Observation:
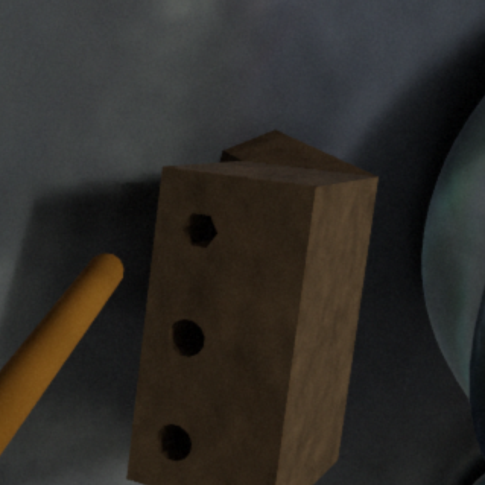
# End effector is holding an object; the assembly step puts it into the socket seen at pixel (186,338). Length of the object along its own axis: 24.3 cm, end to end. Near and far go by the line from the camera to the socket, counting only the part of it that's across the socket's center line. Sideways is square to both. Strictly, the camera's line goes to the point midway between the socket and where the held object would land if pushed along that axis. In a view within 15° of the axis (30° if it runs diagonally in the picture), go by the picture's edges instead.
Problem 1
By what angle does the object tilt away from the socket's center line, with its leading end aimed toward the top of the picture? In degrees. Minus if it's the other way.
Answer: 17
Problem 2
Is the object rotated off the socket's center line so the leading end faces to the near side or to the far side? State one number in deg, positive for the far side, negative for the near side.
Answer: 3
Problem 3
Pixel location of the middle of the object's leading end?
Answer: (108, 266)
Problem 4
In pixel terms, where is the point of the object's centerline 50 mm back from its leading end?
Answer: (14, 391)
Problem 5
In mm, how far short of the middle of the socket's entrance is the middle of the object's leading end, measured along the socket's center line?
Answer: 35.5 mm
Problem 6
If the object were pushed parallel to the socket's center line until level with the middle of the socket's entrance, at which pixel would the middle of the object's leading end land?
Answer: (182, 248)
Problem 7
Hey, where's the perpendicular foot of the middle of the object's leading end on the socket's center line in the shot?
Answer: (114, 369)
